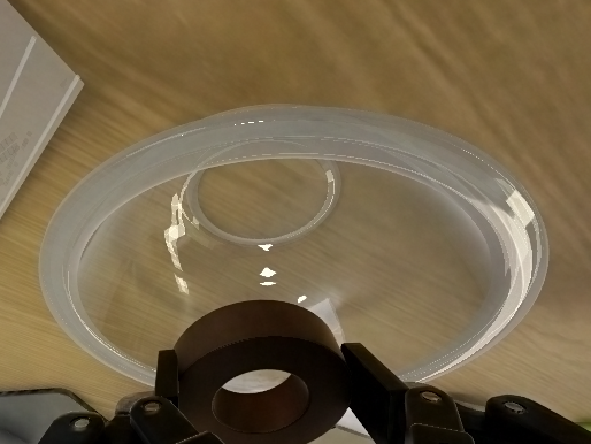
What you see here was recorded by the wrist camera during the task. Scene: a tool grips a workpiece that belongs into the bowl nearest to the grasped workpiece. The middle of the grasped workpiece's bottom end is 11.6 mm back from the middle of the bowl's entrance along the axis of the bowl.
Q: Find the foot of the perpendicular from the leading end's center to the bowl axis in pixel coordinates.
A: (269, 349)
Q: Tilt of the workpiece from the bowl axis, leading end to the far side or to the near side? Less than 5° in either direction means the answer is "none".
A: Far side
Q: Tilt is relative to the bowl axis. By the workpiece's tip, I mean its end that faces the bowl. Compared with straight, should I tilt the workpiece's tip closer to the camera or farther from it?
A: Closer to the camera.
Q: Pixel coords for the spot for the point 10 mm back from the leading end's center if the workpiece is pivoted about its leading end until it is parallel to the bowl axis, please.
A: (252, 387)
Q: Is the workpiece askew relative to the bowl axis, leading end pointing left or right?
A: Left
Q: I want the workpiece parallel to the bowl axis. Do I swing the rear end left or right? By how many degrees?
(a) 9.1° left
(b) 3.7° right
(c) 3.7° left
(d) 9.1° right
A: a
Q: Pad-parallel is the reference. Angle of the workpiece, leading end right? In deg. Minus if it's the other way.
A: -0.2
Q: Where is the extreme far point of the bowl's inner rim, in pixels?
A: (268, 402)
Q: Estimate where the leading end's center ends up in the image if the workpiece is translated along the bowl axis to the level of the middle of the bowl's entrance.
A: (251, 337)
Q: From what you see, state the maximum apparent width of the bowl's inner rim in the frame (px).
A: 447
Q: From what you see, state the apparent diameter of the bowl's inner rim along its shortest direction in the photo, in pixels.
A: 246
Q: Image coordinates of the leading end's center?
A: (252, 363)
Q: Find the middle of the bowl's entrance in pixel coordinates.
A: (268, 322)
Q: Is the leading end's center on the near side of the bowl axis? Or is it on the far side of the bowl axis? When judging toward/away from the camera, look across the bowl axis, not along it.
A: Far side
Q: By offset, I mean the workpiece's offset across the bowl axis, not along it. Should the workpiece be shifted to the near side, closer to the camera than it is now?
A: Yes
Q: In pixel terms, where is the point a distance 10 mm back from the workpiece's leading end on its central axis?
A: (256, 383)
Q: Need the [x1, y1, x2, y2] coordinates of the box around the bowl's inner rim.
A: [64, 155, 511, 402]
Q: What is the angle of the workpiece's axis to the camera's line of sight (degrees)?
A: 48.6
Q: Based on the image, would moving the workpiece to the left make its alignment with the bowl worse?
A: Yes
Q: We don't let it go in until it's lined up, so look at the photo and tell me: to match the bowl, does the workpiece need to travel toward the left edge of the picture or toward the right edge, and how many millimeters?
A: Toward the right edge, 7 mm
